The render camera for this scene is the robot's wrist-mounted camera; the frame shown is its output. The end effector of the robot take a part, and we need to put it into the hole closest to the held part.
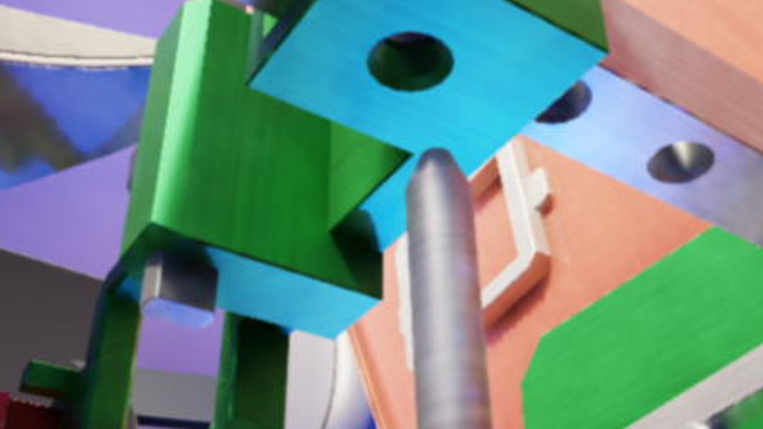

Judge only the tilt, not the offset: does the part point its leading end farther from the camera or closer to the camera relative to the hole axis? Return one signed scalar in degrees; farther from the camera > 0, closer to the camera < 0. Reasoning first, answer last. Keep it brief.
Leading end at (435, 153)
20 mm back along its center line: (449, 357)
If it were straight, that would be at (445, 347)
The difference has a component of 10.5 px farther from the camera
At about 5.87 px/mm, that's 10.5 / 5.87 = 1.8 mm
Its back end leans asin(1.8 / 20) = 5° that way, so its leading end points closer to the camera
Answer: -5
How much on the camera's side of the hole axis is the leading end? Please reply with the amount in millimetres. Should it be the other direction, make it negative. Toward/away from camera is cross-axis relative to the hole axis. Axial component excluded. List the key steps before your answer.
Leading end at (435, 153), hole at (410, 61)
Gap along the axis ≈ 12.3 mm
Pushed straight in, it lands at (431, 56)
Its miss has a component of 4.3 px closer to the camera
Scale that way ≈ 7.1 px/mm
Offset = 4.3 / 7.1 = 0.6 mm
Answer: 0.6
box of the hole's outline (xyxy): [375, 36, 444, 84]
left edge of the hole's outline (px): (374, 62)
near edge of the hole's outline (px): (409, 35)
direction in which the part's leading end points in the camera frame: [-0.08, -0.85, 0.52]
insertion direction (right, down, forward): [-0.07, -0.80, 0.59]
